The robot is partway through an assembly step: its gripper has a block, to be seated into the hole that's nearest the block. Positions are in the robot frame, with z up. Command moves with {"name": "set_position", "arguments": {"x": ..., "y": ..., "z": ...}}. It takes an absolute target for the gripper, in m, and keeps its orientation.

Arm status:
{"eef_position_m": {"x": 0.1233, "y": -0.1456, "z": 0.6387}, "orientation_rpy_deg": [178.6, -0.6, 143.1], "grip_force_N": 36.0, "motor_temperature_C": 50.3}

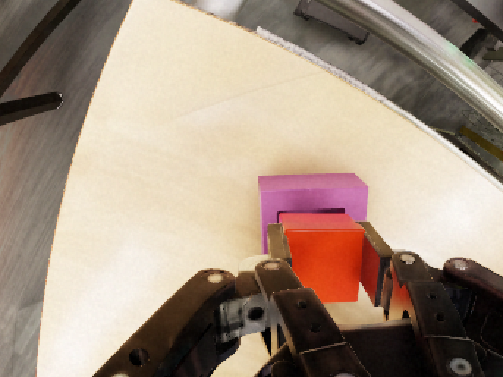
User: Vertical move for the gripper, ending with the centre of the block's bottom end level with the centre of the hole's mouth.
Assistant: {"name": "set_position", "arguments": {"x": 0.1233, "y": -0.1456, "z": 0.6277}}
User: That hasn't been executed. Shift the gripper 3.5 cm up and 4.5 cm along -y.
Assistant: {"name": "set_position", "arguments": {"x": 0.1233, "y": -0.1906, "z": 0.6737}}
